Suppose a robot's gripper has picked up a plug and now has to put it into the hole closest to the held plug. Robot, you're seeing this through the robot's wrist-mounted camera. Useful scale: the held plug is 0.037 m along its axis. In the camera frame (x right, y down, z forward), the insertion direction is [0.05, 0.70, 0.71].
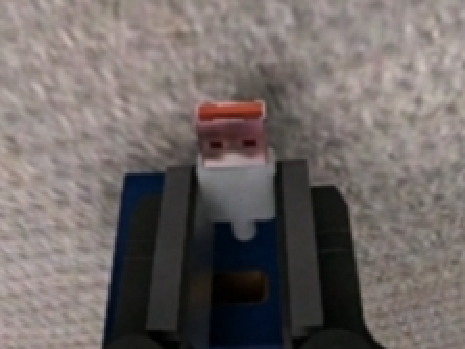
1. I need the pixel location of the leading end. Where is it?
(244, 232)

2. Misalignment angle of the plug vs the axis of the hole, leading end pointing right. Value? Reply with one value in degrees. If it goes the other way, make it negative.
1

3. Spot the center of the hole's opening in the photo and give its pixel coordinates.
(228, 287)

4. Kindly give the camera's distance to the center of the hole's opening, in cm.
13.3 cm

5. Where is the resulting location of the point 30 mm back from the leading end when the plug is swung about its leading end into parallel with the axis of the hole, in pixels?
(235, 138)

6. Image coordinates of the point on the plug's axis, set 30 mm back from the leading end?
(233, 138)

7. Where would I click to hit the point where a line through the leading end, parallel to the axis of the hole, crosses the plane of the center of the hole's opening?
(246, 248)

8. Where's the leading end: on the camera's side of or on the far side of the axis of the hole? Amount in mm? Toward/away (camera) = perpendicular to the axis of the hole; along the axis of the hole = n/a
Far side, 10 mm

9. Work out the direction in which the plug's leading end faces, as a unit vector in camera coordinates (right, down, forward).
[0.06, 0.70, 0.71]

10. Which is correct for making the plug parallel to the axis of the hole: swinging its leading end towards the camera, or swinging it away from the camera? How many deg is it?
0 degrees
